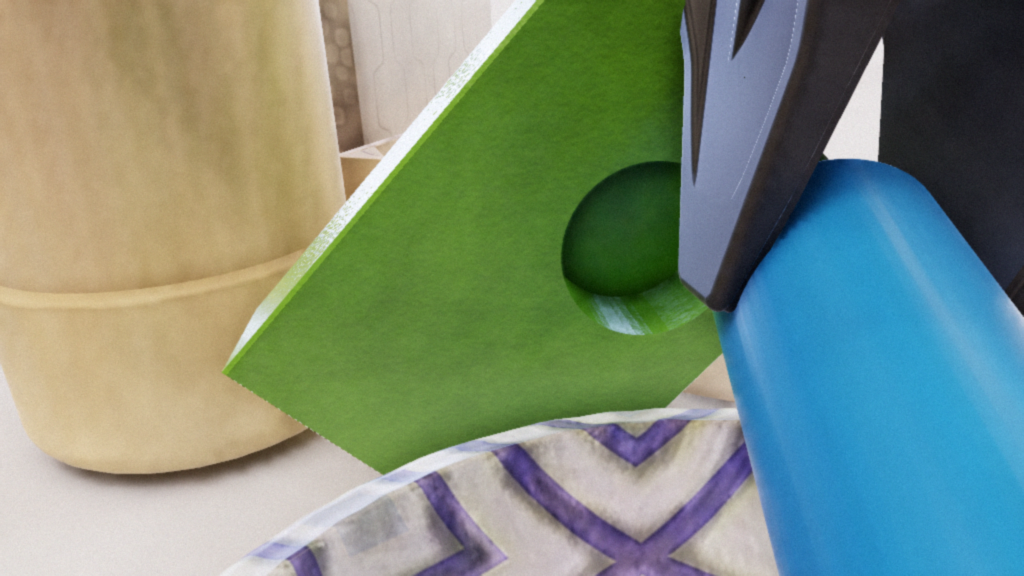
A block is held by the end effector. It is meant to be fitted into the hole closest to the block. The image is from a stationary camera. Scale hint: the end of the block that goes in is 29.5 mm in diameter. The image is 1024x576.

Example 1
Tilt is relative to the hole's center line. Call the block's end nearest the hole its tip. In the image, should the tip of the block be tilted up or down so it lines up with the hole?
down
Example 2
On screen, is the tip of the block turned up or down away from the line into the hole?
up
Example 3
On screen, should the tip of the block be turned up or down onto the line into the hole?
down
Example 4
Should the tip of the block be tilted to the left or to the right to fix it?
The tip should be tilted to the left.
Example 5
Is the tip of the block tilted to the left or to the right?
The tip is tilted to the right.
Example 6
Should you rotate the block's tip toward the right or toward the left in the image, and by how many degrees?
Toward the left, 9°
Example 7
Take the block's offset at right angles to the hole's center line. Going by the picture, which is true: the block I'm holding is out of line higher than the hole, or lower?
higher
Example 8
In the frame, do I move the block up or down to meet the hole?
down
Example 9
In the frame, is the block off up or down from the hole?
up
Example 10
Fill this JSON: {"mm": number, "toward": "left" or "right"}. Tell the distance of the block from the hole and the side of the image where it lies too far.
{"mm": 13, "toward": "right"}
